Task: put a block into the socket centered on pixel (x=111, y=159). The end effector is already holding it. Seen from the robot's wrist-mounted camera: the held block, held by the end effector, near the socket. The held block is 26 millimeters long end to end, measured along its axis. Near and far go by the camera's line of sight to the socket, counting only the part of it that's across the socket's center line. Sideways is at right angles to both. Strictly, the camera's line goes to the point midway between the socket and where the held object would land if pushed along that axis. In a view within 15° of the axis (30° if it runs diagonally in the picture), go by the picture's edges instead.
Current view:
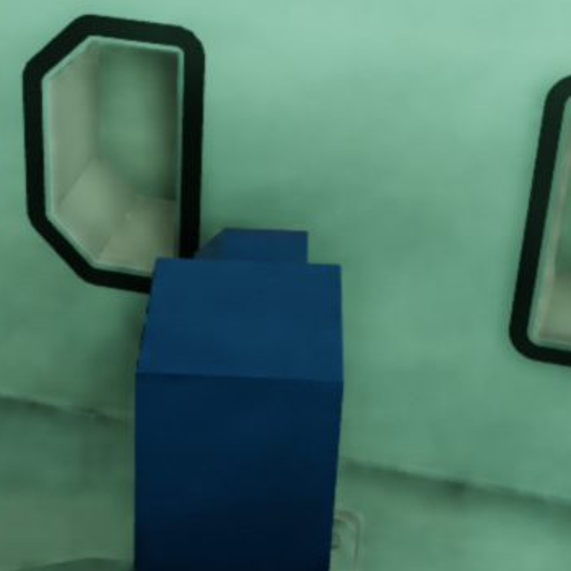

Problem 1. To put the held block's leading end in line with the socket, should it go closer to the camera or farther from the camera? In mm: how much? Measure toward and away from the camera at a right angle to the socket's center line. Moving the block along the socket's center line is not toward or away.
Closer, 0.4 mm
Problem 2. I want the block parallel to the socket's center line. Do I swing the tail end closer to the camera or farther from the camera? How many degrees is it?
Farther, 11°
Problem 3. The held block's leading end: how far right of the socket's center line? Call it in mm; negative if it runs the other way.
15.4
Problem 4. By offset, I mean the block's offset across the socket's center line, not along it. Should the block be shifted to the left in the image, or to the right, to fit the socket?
It should be shifted to the left.
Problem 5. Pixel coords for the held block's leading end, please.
(247, 333)
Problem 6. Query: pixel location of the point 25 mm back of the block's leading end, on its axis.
(233, 518)
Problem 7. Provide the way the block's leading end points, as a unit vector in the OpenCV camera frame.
[0.10, -0.54, 0.83]
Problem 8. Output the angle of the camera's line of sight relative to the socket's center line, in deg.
32°
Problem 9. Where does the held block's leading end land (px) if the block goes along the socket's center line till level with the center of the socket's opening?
(280, 269)
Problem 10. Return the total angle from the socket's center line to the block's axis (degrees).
14°
